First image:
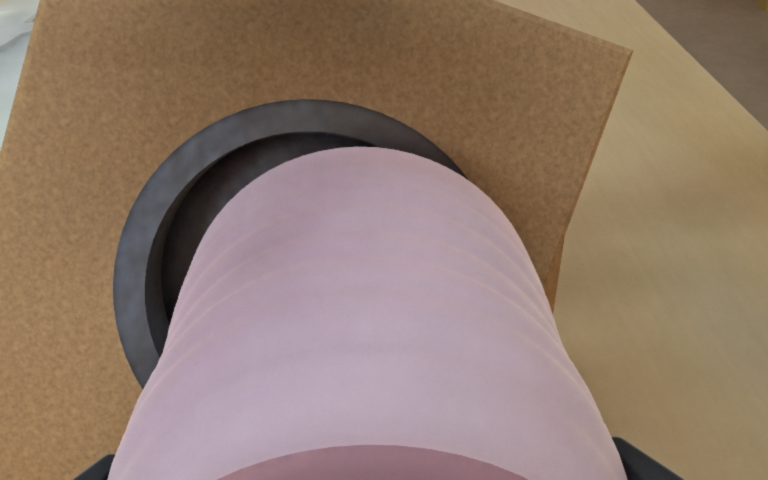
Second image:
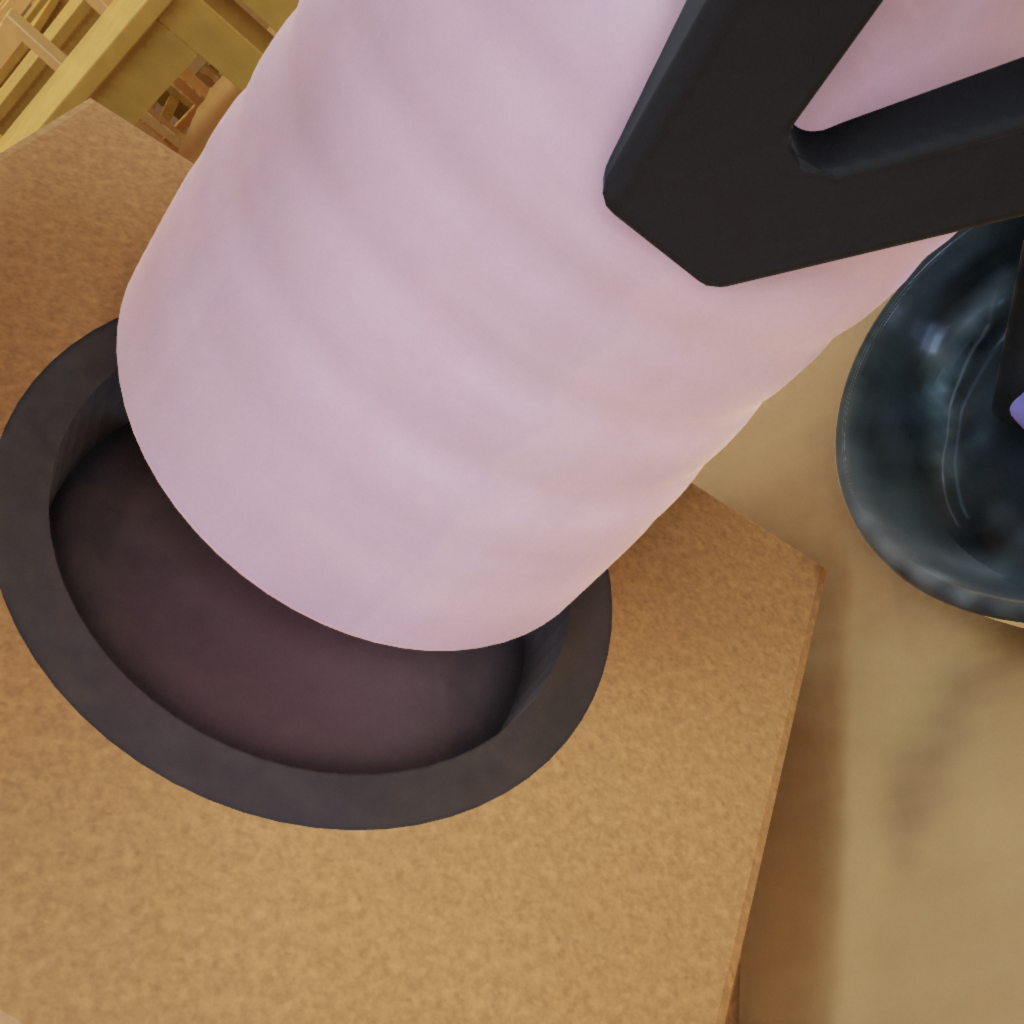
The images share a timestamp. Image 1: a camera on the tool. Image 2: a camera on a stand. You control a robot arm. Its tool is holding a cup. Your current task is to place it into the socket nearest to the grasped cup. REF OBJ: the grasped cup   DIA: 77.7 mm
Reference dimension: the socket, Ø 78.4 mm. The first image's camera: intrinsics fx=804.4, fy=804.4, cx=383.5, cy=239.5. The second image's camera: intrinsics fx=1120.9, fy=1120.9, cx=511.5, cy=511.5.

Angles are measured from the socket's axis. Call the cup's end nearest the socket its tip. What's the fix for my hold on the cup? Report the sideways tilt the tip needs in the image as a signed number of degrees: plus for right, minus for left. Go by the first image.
-2°
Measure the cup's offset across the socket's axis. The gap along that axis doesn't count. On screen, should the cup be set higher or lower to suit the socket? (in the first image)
higher
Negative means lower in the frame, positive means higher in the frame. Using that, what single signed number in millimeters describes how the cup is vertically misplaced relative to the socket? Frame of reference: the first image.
-2 mm
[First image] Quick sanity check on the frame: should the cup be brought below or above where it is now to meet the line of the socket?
Above
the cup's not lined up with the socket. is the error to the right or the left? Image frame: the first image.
to the right
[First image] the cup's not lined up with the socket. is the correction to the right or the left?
to the left
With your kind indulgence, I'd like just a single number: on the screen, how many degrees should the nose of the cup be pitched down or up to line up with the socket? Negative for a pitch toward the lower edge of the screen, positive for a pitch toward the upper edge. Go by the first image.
-8°
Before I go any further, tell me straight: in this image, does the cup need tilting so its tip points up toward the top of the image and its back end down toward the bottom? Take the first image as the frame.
No
